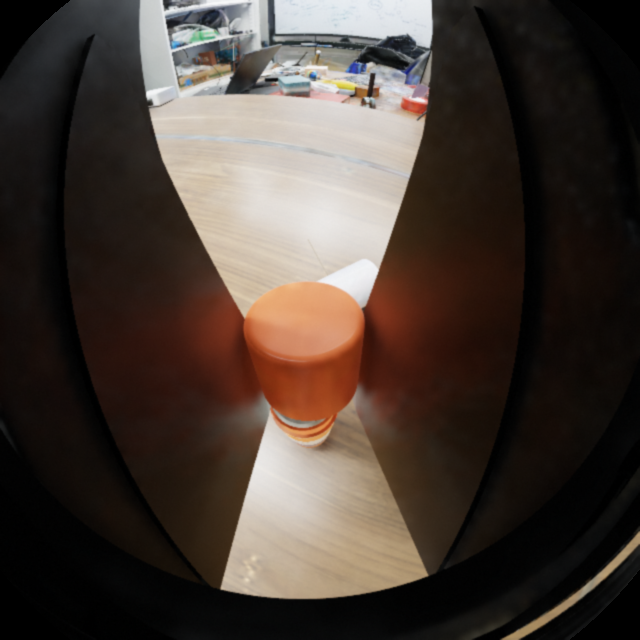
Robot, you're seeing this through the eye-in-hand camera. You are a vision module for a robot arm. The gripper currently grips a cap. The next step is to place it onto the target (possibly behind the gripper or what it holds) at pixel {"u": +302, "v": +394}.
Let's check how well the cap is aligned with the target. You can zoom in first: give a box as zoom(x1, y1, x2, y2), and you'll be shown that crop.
zoom(250, 320, 410, 480)
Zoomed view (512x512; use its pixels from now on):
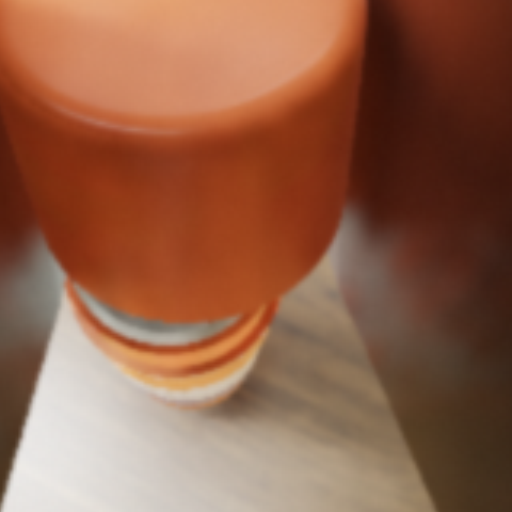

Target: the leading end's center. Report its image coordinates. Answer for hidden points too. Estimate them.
(190, 184)

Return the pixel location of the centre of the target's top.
(167, 237)

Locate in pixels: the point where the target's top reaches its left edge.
(61, 235)

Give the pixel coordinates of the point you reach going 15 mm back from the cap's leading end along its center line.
(178, 72)

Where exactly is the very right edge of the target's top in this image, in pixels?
(274, 238)

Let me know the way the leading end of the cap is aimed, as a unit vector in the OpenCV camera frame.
[0.03, 0.72, 0.69]

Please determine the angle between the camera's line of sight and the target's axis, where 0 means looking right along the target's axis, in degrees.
14.1

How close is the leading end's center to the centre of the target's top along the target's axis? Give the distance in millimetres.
Can't tell exactly from nearly end-on: roughly 9 to 20 mm. A look from the side would help.

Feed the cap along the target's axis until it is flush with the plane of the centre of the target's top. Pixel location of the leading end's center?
(193, 233)

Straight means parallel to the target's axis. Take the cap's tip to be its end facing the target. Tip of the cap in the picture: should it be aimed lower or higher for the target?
higher

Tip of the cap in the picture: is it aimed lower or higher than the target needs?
lower

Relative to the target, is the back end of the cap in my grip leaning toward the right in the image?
No

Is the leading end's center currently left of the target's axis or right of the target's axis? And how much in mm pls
2.8 mm right
